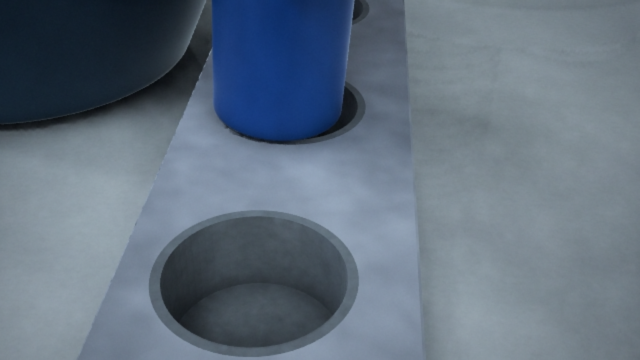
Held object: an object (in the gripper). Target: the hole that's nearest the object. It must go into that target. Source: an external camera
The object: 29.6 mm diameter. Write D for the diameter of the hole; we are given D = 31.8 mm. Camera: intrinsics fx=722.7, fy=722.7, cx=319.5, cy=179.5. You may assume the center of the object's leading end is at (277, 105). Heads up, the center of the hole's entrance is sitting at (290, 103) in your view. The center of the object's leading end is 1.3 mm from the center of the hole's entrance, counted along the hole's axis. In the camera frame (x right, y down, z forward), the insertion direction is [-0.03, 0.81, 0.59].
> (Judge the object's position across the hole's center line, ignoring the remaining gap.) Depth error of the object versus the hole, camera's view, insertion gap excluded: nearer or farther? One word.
nearer
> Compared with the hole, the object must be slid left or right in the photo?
Right
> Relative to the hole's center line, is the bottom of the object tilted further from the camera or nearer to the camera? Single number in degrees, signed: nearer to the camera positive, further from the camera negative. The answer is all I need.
-2
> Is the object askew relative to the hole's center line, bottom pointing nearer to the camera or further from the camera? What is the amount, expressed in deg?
Further, 2 deg
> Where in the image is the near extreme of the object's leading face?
(277, 142)
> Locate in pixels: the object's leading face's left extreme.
(213, 102)
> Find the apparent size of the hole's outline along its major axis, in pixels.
135 px
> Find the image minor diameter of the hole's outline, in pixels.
68 px
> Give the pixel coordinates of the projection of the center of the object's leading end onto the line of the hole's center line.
(290, 98)
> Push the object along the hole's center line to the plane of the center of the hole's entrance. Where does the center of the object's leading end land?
(277, 110)
